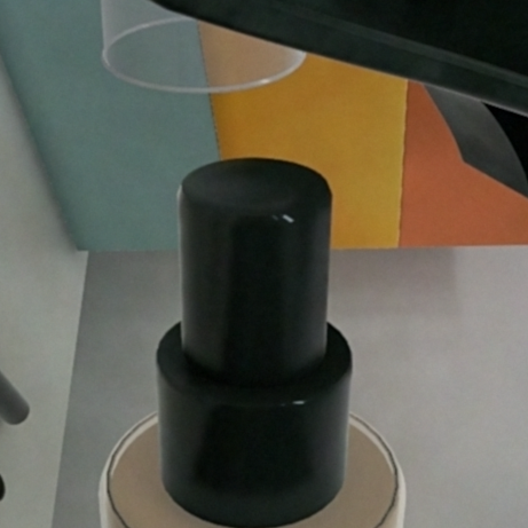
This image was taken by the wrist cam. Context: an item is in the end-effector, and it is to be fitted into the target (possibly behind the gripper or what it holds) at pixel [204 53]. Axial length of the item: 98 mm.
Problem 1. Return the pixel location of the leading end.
(255, 181)
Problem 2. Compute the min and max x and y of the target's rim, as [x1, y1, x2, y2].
[106, 20, 301, 90]
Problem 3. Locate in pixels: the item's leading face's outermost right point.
(333, 180)
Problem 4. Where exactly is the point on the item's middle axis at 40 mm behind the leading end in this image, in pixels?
(253, 483)
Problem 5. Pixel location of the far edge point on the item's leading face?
(253, 152)
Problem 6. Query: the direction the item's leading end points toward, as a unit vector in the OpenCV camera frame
[0.02, -0.86, -0.50]
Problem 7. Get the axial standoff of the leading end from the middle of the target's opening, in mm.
7.9 mm
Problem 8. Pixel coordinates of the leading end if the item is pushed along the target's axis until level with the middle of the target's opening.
(254, 110)
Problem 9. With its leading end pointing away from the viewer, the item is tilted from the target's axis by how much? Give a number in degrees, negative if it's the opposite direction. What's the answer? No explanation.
+5
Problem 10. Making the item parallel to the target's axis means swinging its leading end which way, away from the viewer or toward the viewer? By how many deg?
Toward, 5°
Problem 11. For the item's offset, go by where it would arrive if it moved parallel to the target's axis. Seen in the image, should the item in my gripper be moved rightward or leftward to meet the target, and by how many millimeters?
Leftward, 5.1 mm
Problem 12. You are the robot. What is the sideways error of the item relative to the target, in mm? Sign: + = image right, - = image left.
+5.1 mm
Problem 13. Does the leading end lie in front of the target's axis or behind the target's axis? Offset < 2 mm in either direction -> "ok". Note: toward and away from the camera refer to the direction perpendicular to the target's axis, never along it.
In front
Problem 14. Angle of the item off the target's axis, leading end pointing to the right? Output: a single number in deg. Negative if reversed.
+1
